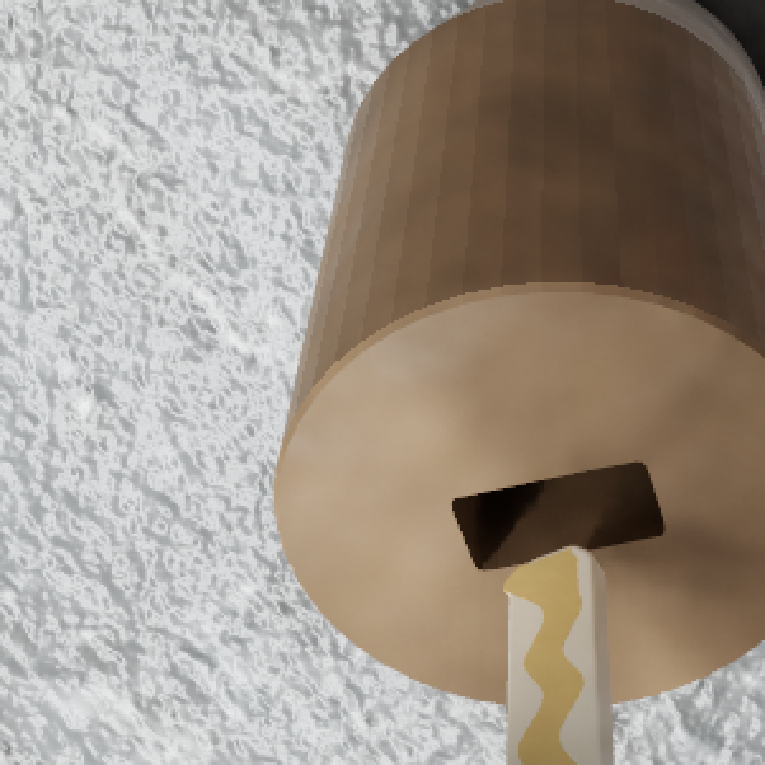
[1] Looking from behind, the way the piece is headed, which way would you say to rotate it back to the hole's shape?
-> Clockwise.
